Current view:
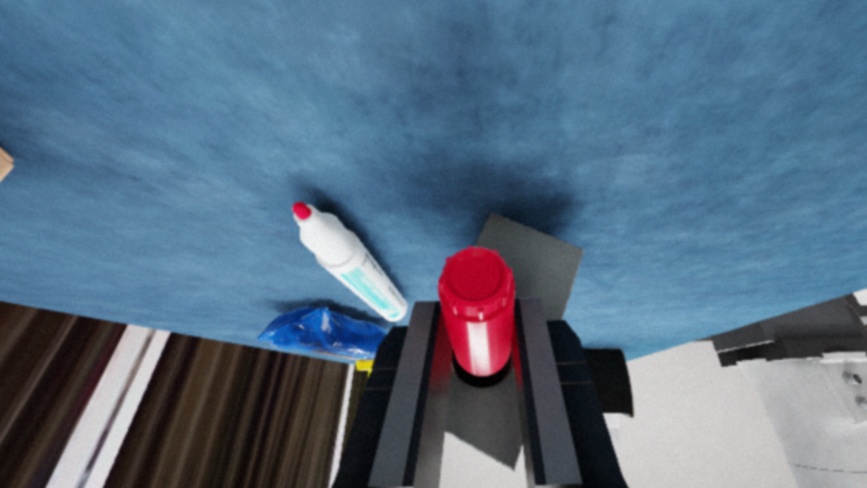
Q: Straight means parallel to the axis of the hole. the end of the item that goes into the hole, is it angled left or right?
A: right

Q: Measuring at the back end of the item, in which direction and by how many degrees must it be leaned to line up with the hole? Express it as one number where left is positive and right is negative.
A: -2.7°

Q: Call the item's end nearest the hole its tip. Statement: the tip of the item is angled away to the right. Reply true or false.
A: true

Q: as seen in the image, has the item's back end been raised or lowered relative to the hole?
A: it's been raised.

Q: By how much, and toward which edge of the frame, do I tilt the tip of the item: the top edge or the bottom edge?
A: 10.4° toward the top edge

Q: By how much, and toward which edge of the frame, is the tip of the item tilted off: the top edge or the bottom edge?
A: 10.4° toward the bottom edge
